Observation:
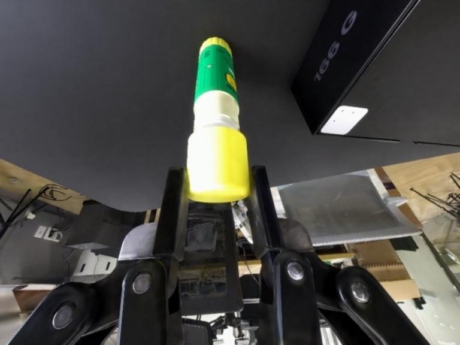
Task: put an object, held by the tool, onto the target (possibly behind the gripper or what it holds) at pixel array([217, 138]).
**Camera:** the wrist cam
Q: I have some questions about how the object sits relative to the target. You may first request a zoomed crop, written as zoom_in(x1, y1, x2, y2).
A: zoom_in(160, 80, 290, 210)
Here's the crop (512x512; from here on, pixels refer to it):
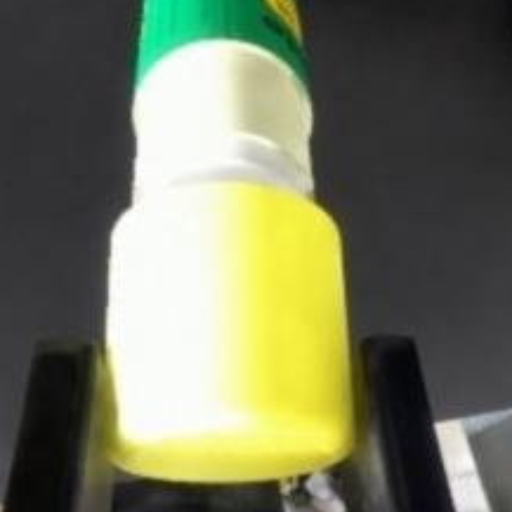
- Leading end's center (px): [227, 249]
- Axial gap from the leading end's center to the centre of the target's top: 6.3 mm
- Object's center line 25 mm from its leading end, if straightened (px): [229, 406]
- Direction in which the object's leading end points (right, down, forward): [-0.04, -0.93, 0.36]

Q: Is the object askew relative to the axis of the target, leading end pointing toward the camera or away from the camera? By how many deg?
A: Toward, 14°
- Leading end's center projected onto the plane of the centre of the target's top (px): [226, 217]
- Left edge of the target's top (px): [137, 231]

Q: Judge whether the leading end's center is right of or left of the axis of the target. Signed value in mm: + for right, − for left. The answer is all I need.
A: +0.3
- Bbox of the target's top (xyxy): [137, 160, 311, 288]
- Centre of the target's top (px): [225, 231]
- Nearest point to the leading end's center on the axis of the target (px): [225, 263]

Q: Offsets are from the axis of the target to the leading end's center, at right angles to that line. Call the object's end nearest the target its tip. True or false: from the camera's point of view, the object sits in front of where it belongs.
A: True

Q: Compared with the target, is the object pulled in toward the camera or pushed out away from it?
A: Pulled in
